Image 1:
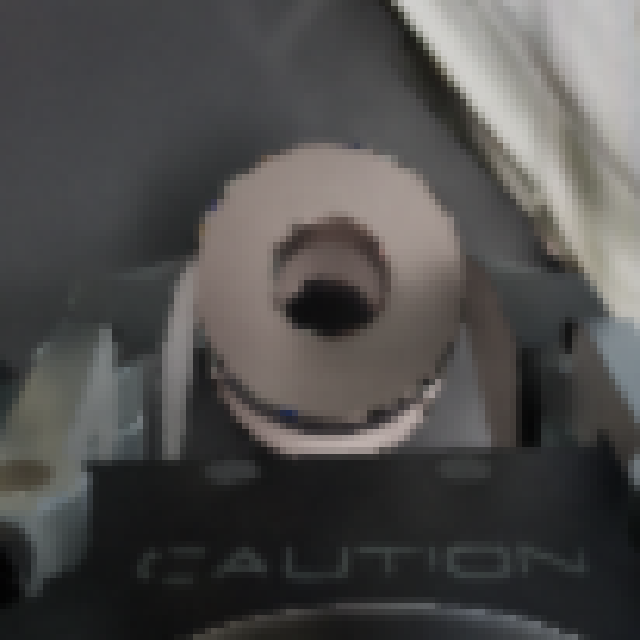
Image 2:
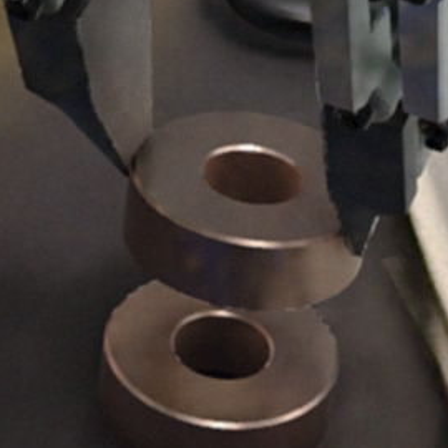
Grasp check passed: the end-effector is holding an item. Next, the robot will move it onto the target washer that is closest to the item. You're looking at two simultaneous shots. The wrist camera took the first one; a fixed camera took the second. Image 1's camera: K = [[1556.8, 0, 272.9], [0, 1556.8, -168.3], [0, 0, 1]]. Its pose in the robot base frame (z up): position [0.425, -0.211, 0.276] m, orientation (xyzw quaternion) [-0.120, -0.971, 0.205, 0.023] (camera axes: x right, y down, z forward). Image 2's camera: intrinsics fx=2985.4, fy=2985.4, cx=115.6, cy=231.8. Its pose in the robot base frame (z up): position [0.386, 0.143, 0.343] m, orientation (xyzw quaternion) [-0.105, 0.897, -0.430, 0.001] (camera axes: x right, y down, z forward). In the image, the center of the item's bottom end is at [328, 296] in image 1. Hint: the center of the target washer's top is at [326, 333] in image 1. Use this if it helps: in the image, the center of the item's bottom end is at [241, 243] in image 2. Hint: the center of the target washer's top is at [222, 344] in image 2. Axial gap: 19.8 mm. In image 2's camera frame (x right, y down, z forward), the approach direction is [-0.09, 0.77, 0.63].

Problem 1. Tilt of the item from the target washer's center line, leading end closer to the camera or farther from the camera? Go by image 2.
closer

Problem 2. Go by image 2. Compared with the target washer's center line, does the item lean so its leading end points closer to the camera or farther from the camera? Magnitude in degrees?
5° closer

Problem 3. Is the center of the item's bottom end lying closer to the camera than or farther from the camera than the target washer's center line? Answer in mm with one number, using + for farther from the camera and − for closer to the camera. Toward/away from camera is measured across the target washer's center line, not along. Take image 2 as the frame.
3

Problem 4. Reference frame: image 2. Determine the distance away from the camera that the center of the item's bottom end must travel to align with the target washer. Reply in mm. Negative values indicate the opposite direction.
-3

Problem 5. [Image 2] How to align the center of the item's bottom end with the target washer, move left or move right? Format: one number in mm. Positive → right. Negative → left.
-1

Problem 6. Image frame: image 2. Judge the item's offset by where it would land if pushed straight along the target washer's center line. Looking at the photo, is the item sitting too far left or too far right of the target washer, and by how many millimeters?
Too far right, 1 mm
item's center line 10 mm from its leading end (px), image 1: [328, 281]
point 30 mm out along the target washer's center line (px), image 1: [332, 310]
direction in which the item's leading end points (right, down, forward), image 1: [0.02, 0.49, 0.87]
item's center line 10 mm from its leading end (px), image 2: [250, 192]
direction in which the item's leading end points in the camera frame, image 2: [-0.11, 0.82, 0.56]
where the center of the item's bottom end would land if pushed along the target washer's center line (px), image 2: [228, 333]
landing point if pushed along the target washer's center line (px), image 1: [324, 312]

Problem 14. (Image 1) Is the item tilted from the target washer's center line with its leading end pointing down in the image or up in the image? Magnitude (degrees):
5° down

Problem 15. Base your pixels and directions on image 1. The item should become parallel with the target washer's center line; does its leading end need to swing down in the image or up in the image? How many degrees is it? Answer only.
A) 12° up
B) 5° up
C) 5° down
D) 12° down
B
